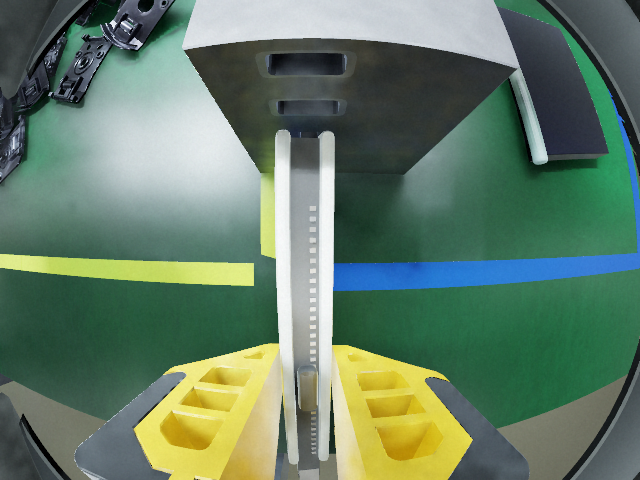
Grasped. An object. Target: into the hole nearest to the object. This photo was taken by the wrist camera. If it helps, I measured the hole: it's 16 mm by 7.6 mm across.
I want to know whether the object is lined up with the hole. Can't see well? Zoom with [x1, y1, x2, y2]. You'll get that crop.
[150, 50, 460, 360]
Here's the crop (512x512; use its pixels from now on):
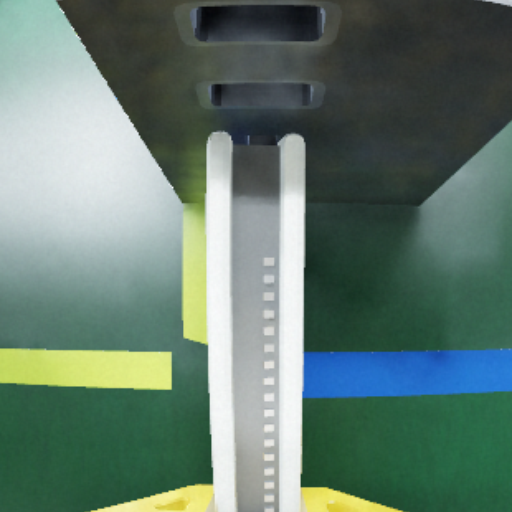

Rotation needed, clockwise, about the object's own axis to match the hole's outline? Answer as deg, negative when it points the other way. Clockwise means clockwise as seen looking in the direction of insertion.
-9

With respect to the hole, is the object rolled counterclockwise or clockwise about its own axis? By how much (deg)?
clockwise, 9°

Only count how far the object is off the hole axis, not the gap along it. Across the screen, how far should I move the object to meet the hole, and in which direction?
0.8 mm to the right

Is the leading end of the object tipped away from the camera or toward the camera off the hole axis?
toward

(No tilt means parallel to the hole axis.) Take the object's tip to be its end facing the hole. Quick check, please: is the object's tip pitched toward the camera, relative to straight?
Yes

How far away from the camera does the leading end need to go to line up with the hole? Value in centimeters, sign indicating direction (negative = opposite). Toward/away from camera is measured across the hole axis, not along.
-0.49

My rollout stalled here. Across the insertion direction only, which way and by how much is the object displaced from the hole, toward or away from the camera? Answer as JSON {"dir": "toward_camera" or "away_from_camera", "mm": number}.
{"dir": "away_from_camera", "mm": 4.9}

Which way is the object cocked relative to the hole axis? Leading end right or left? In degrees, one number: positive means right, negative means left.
0
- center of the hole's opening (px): x=260, y=95
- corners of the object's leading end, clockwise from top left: x=208, y=129, x=306, y=132, x=296, y=140, x=206, y=138
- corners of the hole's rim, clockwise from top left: x=206, y=84, x=314, y=83, x=310, y=106, x=212, y=106
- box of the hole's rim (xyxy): [206, 83, 314, 106]
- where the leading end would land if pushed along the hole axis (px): x=255, y=108
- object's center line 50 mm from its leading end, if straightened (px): x=254, y=452
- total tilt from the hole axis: 13°
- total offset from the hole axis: 0.49 cm
